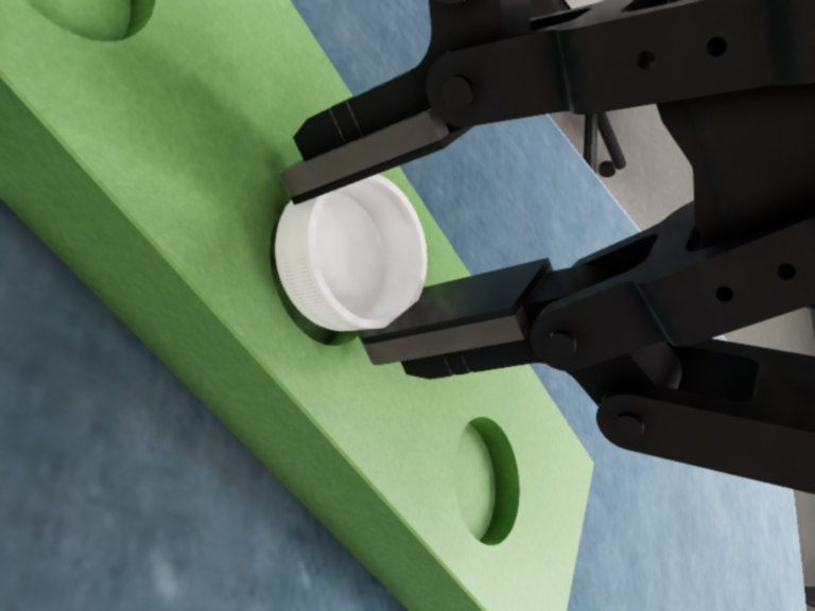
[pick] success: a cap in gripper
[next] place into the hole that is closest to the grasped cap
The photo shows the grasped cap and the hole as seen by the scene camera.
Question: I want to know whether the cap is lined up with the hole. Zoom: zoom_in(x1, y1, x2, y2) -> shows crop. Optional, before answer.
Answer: zoom_in(190, 40, 500, 350)
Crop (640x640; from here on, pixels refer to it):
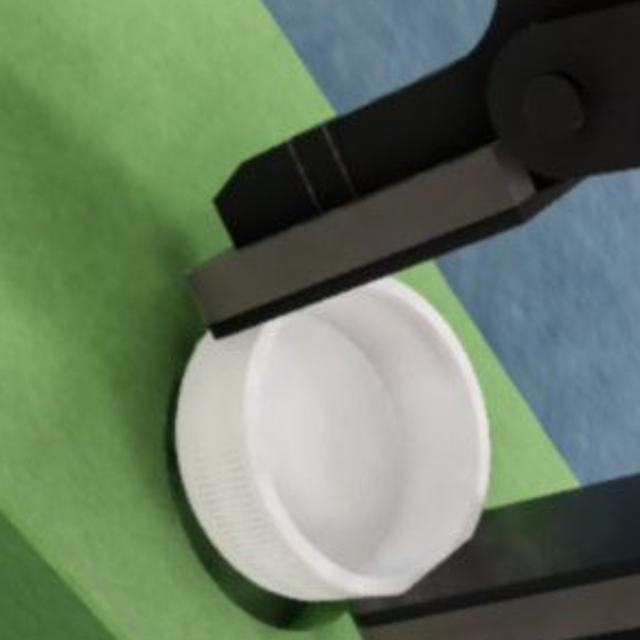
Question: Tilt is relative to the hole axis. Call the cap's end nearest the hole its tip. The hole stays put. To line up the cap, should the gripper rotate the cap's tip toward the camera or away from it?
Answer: Rotate the tip 11° toward the camera.
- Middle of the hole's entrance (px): [280, 475]
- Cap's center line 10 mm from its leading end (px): [354, 435]
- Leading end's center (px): [290, 449]
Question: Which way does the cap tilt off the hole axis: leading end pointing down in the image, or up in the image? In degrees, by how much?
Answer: 3° up
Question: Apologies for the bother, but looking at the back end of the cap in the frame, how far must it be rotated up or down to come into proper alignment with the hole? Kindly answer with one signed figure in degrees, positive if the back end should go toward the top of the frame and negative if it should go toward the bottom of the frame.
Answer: +3°
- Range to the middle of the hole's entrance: 17.4 cm
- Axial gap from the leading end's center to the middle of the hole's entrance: 3 mm
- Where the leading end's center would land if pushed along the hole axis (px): [269, 456]
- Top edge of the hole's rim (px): [234, 322]
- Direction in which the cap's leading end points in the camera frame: [-0.70, 0.10, 0.70]
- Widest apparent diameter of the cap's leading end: 298 px
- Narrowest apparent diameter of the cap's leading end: 227 px
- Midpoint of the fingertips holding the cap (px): [374, 426]
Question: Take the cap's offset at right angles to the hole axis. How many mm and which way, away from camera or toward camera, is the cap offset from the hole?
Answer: 1 mm toward the camera.
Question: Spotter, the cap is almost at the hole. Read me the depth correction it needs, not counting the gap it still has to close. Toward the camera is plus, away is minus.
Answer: -1 mm
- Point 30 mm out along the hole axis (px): [516, 406]
